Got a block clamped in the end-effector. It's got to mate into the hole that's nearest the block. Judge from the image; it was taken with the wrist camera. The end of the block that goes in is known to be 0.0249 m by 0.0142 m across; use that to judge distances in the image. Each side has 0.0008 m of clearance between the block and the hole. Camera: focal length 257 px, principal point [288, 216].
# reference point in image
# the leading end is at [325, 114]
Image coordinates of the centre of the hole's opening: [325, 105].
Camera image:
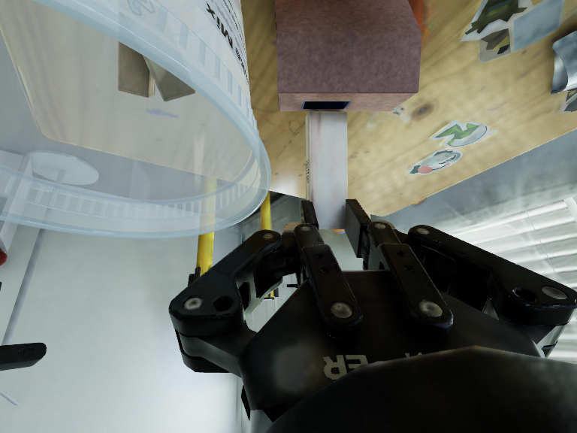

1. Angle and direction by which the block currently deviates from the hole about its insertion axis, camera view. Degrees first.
7° clockwise
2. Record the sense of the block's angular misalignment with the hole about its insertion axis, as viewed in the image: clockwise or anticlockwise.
clockwise
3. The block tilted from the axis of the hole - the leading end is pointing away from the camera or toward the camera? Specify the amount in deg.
Away, 5°
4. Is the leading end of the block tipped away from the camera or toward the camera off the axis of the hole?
Away
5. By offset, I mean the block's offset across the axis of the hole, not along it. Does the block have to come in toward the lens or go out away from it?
in
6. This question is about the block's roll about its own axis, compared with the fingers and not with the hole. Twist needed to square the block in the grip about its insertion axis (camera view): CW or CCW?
CCW
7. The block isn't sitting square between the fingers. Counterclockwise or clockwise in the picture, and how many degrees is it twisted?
Clockwise, 7°
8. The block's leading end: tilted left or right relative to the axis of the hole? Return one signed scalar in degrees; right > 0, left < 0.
-1
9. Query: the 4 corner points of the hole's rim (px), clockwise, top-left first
[305, 101], [349, 101], [343, 109], [303, 109]
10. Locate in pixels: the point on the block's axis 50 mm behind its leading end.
[326, 191]
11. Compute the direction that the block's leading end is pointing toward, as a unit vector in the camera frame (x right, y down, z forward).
[-0.02, -1.00, -0.05]
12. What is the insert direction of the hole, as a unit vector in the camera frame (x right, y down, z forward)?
[0.00, -0.99, -0.13]
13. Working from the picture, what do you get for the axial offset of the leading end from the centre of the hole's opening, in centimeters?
0.34 cm
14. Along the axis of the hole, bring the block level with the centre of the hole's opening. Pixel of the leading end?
[325, 109]
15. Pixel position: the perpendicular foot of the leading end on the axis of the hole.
[325, 111]
